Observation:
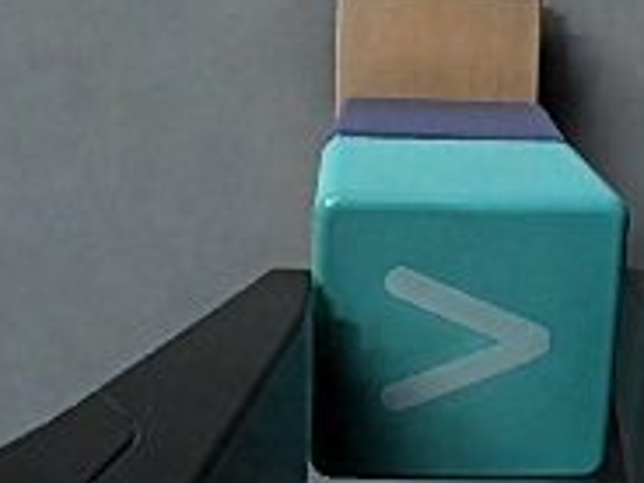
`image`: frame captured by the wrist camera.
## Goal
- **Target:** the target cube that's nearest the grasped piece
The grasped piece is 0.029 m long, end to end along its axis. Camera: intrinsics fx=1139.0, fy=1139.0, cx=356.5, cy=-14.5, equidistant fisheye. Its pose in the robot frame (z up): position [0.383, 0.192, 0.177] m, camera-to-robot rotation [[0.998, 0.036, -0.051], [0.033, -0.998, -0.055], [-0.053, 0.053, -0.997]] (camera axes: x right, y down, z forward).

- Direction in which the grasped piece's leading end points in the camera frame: [0.00, -0.05, 1.00]
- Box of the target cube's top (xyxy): [318, 130, 573, 369]
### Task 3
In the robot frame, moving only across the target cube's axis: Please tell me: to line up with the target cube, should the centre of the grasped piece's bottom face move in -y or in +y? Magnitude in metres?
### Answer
-y, 0.0003 m
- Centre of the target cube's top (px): (443, 254)
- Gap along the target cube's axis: 0.0030 m
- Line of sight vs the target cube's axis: 17°
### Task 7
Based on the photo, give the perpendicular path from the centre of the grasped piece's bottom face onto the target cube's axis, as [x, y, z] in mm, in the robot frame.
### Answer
[-0.1, -0.3, 0.0]
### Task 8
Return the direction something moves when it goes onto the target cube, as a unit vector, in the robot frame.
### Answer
[0.00, 0.00, -1.00]
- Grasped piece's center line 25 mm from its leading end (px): (464, 332)
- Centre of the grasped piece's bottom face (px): (444, 259)
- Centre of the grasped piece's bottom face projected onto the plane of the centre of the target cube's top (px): (444, 252)
